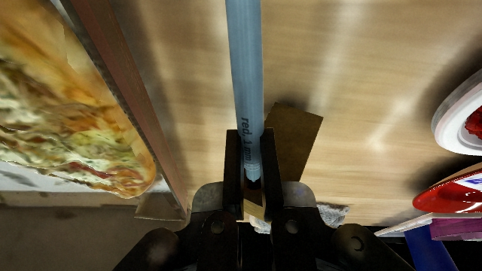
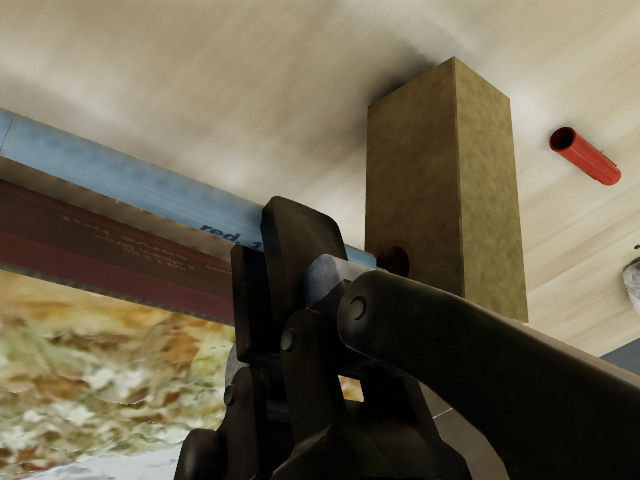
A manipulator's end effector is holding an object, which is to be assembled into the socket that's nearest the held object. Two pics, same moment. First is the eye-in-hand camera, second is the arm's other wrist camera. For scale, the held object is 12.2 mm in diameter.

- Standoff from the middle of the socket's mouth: 2.6 mm
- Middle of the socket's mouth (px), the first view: [254, 178]
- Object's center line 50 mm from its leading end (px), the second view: [252, 224]
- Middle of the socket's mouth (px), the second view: [390, 269]
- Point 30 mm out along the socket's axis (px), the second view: [319, 248]
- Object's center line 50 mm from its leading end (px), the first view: [250, 130]
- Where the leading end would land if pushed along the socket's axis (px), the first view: [253, 182]
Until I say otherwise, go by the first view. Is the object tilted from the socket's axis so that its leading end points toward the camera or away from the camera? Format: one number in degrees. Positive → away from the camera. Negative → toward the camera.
-5
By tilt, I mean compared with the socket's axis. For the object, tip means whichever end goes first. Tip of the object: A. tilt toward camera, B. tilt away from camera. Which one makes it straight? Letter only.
B
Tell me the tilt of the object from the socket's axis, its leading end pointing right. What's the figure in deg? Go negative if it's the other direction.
0
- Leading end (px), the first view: [253, 181]
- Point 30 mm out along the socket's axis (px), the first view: [252, 156]
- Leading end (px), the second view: [388, 275]
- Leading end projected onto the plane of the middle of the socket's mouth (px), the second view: [393, 276]
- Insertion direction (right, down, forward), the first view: [0.07, 0.55, 0.83]
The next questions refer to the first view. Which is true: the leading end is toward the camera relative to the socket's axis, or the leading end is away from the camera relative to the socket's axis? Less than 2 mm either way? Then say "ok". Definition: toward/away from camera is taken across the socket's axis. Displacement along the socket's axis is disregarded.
Toward
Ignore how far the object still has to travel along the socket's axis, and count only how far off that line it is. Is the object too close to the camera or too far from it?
Too close
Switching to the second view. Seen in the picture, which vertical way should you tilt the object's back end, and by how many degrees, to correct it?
Down, 3°
